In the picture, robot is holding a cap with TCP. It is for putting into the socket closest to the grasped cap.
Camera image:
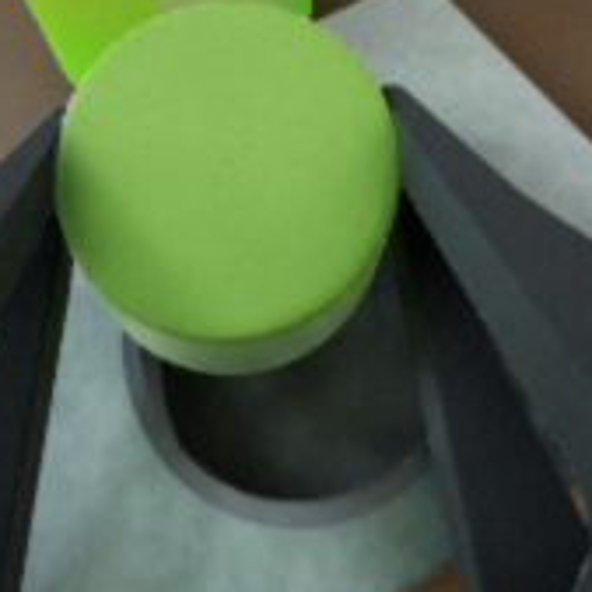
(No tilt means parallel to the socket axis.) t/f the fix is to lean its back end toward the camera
false
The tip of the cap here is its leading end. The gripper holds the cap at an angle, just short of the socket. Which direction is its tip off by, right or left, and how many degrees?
Left, 5.9 degrees
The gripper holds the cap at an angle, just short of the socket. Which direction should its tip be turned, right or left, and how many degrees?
Right, 5.9 degrees
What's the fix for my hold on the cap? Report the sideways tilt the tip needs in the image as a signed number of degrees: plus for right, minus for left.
5.9°
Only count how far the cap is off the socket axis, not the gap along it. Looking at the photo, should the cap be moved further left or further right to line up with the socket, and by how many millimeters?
Further right, 3.2 mm
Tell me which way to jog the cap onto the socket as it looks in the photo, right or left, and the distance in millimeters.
Right, 3.2 millimeters
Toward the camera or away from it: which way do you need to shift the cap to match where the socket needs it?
Toward
